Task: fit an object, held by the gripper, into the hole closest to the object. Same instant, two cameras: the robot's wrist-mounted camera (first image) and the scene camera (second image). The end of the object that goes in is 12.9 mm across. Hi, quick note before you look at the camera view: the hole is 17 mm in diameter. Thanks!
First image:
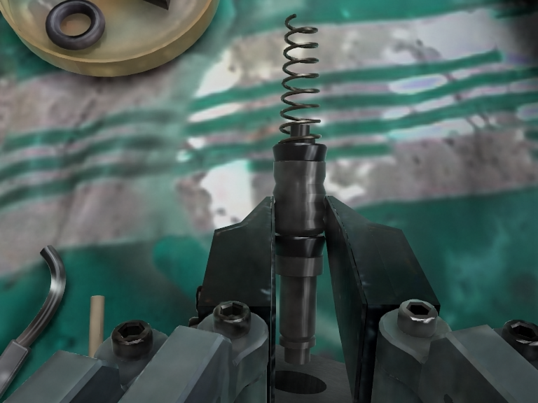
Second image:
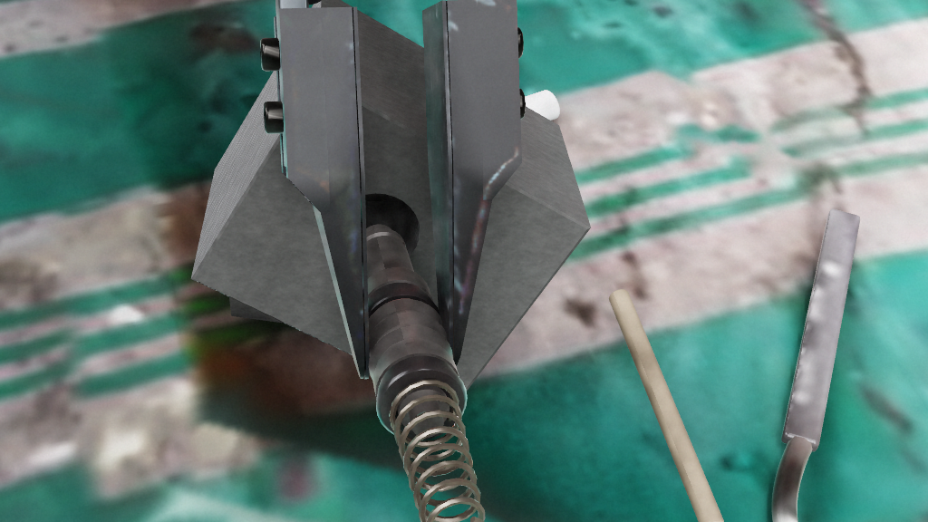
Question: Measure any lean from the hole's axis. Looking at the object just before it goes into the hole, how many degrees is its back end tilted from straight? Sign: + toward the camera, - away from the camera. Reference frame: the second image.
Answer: +2°
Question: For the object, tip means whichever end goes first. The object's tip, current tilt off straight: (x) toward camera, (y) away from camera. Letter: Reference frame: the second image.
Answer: y
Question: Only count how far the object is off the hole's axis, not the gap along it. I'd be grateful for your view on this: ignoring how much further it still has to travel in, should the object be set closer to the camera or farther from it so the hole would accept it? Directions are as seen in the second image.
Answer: farther
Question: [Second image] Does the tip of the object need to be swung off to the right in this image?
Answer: Yes.
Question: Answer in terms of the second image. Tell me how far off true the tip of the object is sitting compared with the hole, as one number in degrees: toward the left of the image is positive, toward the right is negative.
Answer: 7°
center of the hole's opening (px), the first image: (294, 381)
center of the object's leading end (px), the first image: (297, 360)
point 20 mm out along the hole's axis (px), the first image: (303, 306)
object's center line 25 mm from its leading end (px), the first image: (298, 264)
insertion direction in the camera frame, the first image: [-0.12, 0.99, 0.00]
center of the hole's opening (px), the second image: (376, 232)
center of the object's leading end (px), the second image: (377, 239)
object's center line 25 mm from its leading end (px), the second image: (395, 305)
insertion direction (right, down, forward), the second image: [-0.07, -0.50, 0.86]
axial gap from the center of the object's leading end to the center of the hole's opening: 6.2 mm
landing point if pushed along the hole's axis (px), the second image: (377, 224)
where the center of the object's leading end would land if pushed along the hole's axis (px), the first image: (294, 383)
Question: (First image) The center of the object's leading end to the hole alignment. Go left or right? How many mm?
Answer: 0.0 mm
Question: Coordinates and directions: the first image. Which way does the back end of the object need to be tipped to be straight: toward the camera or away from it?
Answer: The back end needs to be tipped away from the camera.
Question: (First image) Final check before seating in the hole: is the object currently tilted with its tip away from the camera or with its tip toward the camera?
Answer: It is tilted with its tip 2° away from the camera.
